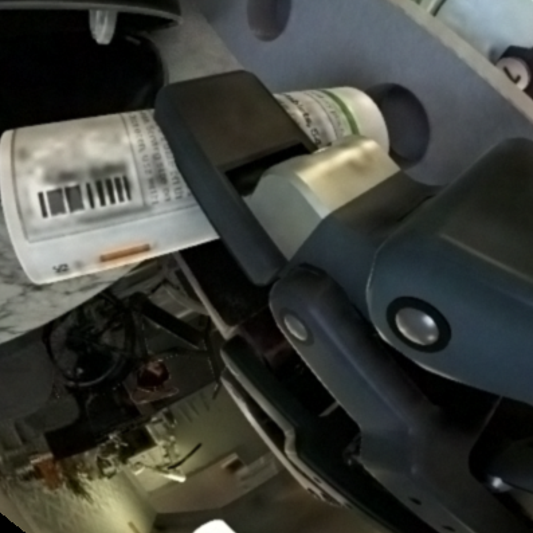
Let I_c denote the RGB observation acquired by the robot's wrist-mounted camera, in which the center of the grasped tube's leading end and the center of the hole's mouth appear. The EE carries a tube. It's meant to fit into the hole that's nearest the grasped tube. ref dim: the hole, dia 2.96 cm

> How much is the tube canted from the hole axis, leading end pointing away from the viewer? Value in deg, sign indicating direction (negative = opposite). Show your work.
If it were straight, the tube would be seen about 40° from end-on
It's seen about 47° from end-on
Its rear end leans 47 - 40 = 7° away from the viewer, so its leading end points toward the viewer
Final answer: -7

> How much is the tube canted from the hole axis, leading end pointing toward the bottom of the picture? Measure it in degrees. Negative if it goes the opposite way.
+2

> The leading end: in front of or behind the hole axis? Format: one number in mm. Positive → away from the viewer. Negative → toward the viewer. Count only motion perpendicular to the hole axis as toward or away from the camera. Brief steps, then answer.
Leading end at (349, 138), hole at (388, 128)
Gap along the axis ≈ 20.3 mm
Pushed straight in, it lands at (388, 126)
Its miss has a component of 0.6 px toward the viewer
Scale that way ≈ 2.58 px/mm
Offset = 0.6 / 2.58 = 0.2 mm
Final answer: -0.2
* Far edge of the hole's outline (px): (354, 138)
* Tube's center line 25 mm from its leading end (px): (272, 156)
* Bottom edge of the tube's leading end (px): (362, 188)
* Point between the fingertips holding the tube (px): (189, 141)
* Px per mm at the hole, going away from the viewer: 2.6
